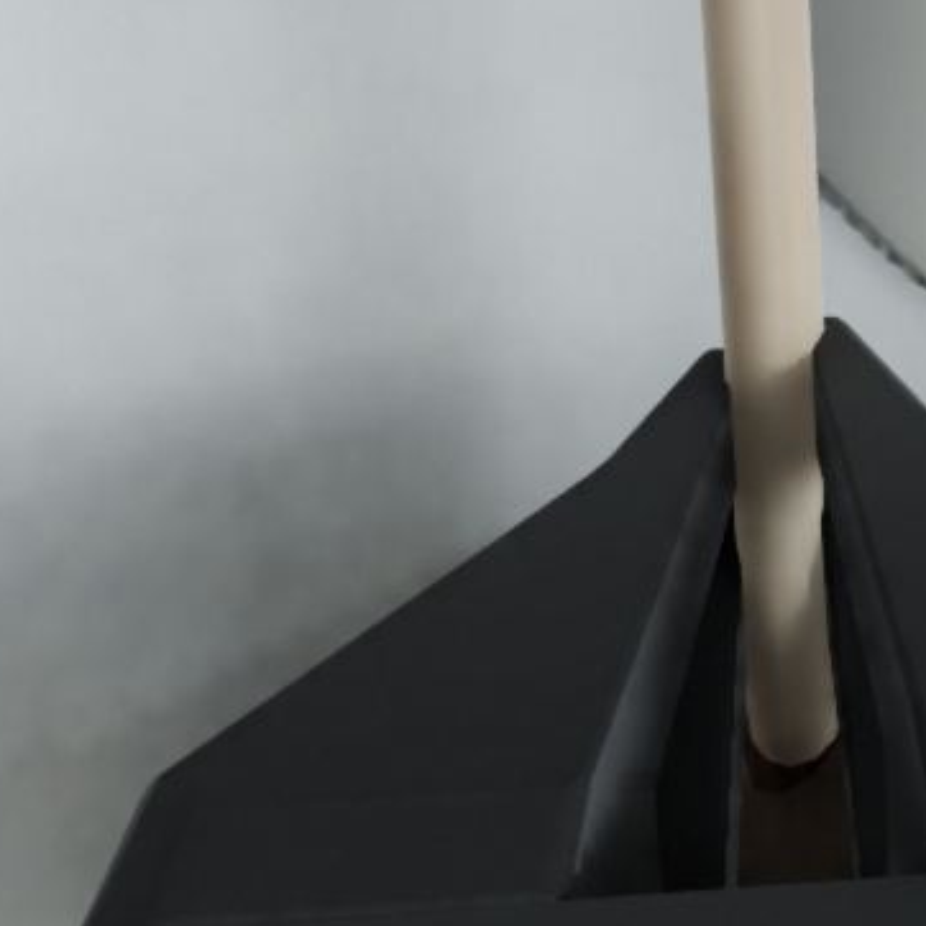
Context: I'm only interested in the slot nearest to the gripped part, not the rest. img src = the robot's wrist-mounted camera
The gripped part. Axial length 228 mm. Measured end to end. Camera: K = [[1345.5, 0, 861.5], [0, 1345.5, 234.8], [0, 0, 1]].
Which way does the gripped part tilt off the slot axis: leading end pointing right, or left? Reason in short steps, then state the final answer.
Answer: Leading end at x=796, y=724
50 mm back along its center line: x=767, y=221
If it were straight, that would be at x=658, y=237
The difference has a component of 108.4 px right
At about 11.51 px/mm, that's 108.4 / 11.51 = 9.4 mm
Its back end leans asin(9.4 / 50) = 11° that way, so its leading end points left
Final answer: Left
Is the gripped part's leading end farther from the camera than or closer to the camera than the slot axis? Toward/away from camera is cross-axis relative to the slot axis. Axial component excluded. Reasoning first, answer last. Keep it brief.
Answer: Leading end at x=796, y=724, slot at x=792, y=704
Gap along the axis ≈ 1.0 mm
Pushed straight in, it lands at x=798, y=733
Its miss has a component of 30.0 px closer to the camera
Scale that way ≈ 5.79 px/mm
Offset = 30.0 / 5.79 = 5.2 mm
Final answer: Closer
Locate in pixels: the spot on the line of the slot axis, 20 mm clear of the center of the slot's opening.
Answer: x=742, y=527
